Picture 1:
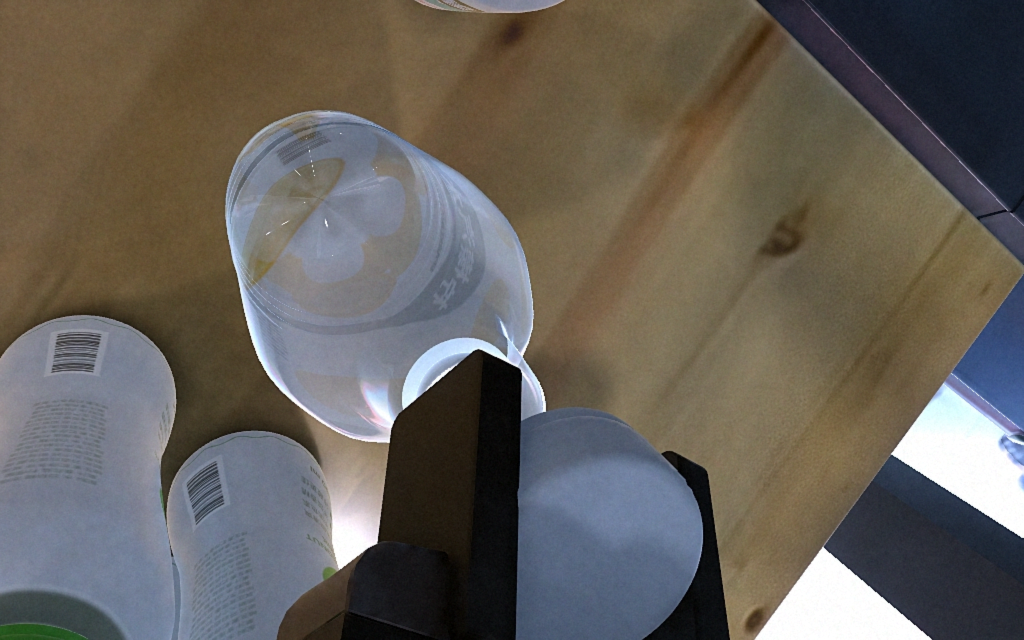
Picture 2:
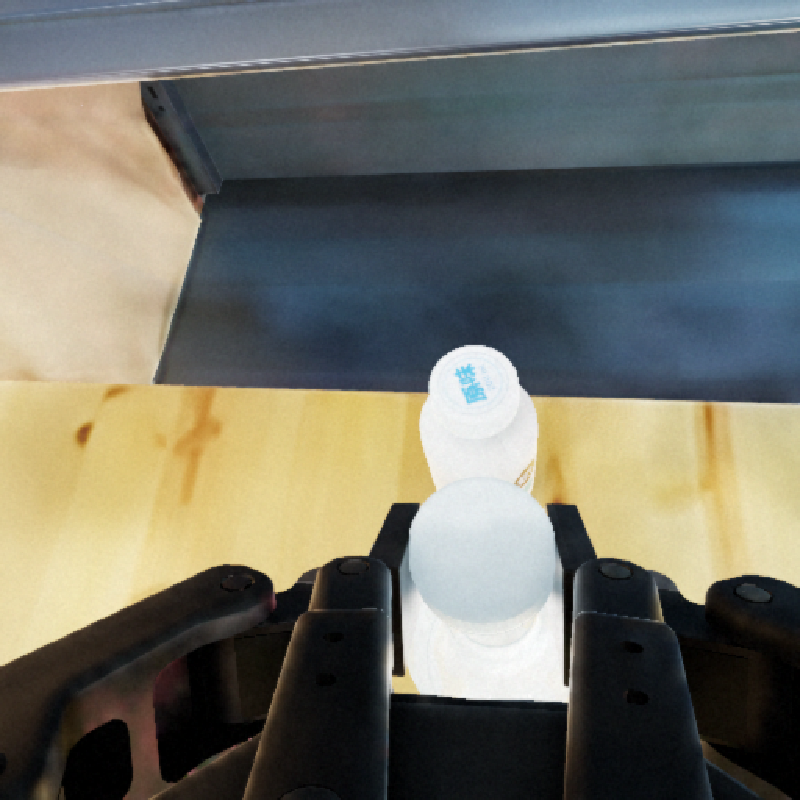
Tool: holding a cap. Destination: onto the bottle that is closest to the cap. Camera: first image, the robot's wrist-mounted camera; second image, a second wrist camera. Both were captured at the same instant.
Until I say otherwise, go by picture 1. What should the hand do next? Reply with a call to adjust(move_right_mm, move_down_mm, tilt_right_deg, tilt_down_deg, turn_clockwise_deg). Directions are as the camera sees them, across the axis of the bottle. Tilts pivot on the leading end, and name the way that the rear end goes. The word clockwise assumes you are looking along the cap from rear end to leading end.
adjust(-0.4, 2.4, 0, 1, 0)
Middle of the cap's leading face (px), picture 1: (557, 507)
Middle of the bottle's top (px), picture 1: (479, 419)
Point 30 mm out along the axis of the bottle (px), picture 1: (540, 505)
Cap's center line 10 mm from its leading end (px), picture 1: (586, 544)
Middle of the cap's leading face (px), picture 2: (483, 563)
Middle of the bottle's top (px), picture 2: (493, 602)
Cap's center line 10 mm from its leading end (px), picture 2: (481, 551)
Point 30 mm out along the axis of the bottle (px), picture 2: (489, 578)
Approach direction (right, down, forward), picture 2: [0.15, 0.44, 0.88]
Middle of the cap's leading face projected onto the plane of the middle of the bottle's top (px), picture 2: (489, 593)
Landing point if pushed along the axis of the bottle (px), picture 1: (481, 406)

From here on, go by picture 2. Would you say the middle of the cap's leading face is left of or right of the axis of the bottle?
Left
